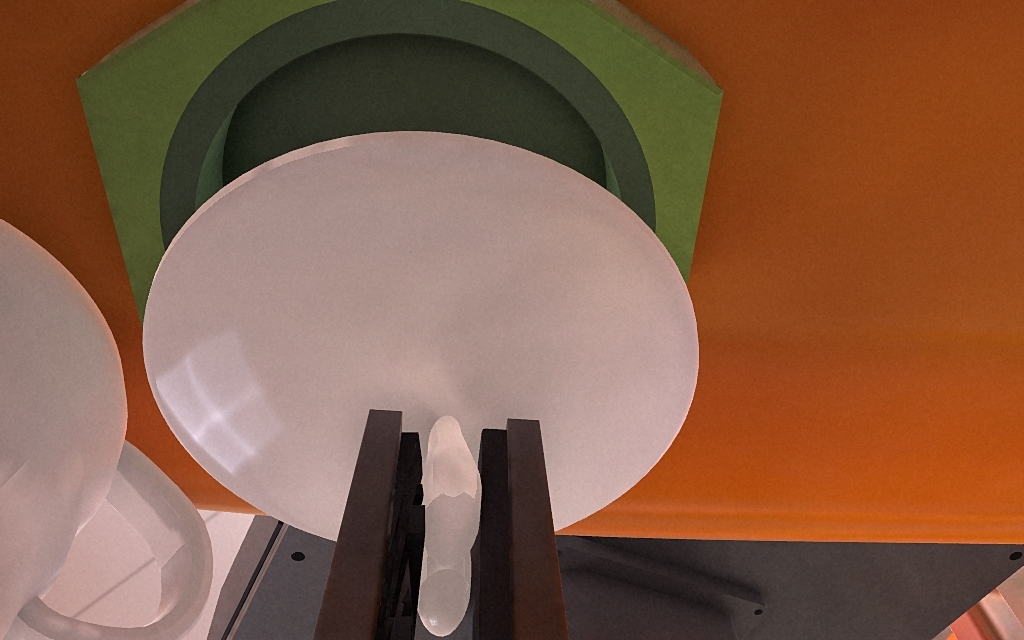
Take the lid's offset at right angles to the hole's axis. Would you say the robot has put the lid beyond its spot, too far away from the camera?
No

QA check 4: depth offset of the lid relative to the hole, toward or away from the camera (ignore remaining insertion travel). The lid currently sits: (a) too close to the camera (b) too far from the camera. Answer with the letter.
a

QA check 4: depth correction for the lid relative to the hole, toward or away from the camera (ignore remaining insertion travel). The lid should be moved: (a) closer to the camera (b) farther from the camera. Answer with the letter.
b

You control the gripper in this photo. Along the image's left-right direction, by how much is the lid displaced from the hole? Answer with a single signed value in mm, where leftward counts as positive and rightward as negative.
-3.4 mm

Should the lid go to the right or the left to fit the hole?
It should go to the left.

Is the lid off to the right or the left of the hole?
It's off to the right.

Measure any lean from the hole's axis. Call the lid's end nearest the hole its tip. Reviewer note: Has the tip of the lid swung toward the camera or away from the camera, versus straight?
The tip has swung 4.9° toward the camera.

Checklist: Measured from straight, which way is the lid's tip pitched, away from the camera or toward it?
The tip is pitched 4.9° toward the camera.

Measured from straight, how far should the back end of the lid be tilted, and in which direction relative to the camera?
4.9°, toward the camera
